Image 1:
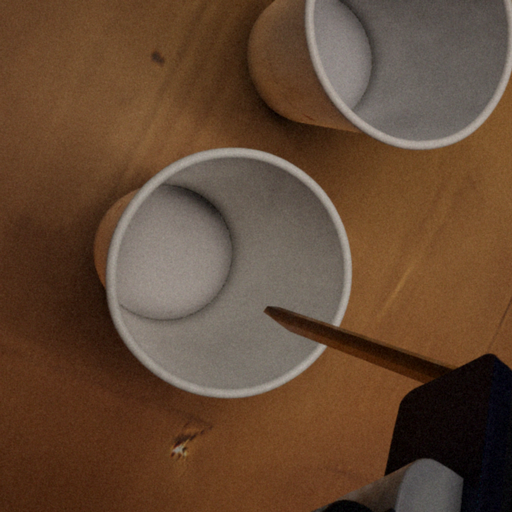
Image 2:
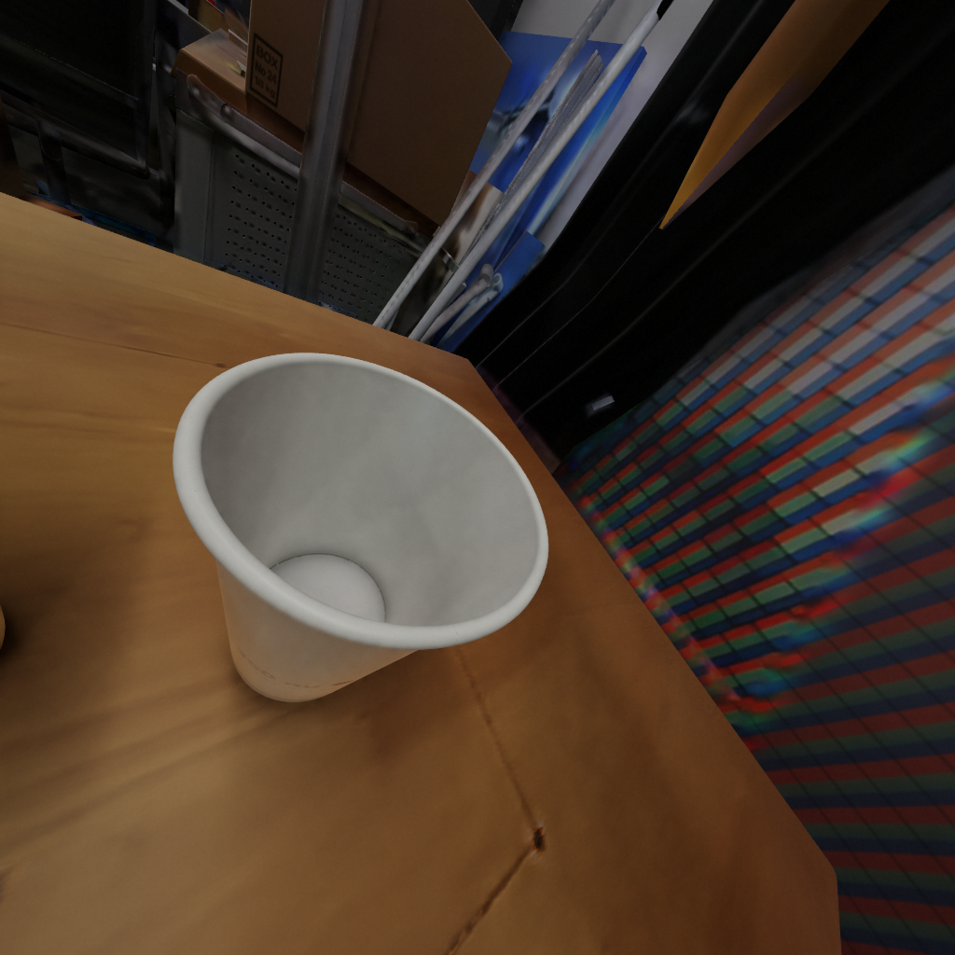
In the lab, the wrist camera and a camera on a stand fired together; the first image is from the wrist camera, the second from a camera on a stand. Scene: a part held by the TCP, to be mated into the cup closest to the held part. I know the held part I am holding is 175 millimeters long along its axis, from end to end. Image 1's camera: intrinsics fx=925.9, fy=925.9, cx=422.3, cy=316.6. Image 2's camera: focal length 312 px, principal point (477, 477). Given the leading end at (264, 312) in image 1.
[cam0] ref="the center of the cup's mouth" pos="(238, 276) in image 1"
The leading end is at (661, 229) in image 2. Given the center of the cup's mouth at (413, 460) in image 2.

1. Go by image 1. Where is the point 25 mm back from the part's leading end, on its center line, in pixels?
(297, 324)
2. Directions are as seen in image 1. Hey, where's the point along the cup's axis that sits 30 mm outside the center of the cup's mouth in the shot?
(267, 285)
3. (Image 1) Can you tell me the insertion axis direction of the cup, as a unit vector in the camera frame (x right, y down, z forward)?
[-0.49, -0.14, 0.86]
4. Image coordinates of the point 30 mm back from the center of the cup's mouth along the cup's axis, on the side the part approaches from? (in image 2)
(473, 362)
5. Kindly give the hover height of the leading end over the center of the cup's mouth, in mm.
63.6
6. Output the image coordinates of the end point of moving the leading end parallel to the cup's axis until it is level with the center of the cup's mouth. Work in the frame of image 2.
(456, 489)
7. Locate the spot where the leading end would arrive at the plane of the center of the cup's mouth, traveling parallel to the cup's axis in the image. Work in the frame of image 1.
(201, 287)
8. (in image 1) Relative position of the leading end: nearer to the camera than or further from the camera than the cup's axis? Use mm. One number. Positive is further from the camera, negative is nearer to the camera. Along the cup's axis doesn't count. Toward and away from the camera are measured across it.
-10.9
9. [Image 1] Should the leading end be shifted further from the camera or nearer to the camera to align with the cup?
Further
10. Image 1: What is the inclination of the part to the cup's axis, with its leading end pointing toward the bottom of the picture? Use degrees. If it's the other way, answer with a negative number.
1
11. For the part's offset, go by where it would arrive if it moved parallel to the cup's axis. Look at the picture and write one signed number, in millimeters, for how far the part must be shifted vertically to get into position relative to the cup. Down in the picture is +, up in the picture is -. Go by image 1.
-7.9 mm
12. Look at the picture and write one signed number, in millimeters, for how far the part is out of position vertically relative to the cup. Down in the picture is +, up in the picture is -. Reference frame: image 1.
+7.9 mm
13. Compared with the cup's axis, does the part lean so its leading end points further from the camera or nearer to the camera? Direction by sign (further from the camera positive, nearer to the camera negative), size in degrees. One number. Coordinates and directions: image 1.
0
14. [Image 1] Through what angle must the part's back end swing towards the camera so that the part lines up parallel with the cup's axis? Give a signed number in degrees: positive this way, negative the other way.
0
